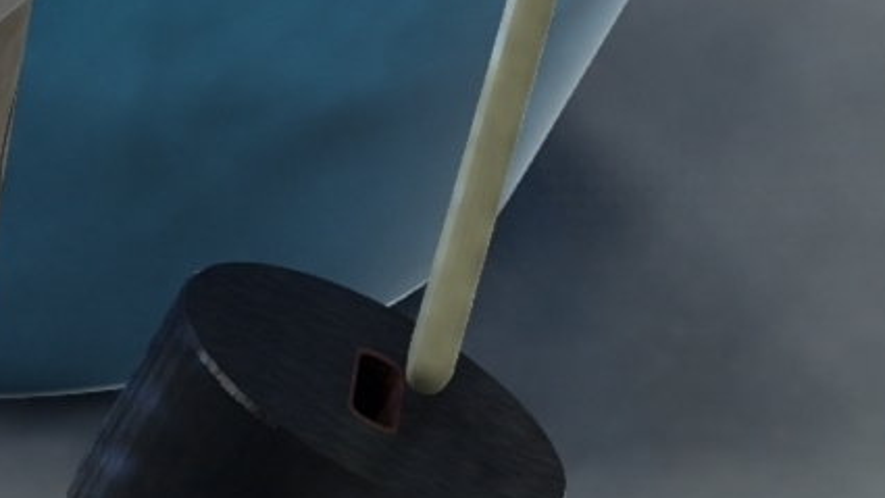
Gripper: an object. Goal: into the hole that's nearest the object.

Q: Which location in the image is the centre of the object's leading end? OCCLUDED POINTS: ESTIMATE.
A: (421, 393)
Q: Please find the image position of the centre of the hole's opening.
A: (377, 390)
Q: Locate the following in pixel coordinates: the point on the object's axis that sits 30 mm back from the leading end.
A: (521, 40)
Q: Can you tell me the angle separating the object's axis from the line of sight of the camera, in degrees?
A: 83.9°
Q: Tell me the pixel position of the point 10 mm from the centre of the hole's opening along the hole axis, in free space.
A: (435, 292)
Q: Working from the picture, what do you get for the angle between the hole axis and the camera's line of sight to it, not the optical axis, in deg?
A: 68.0°
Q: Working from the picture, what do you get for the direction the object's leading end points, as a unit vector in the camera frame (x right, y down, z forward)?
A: [-0.28, 0.96, 0.10]
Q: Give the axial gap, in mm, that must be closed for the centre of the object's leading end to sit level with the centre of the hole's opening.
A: 1.7 mm
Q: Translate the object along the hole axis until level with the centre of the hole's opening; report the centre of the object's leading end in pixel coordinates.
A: (412, 409)
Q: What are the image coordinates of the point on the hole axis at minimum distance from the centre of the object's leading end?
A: (386, 374)
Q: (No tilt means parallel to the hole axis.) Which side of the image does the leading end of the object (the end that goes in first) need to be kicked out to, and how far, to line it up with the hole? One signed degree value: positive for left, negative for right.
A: 14.9°
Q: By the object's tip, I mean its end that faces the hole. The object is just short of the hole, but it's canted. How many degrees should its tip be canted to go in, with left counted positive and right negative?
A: +14.9°
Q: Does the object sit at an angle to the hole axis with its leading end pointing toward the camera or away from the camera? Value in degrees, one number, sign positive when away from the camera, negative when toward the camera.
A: -15.5
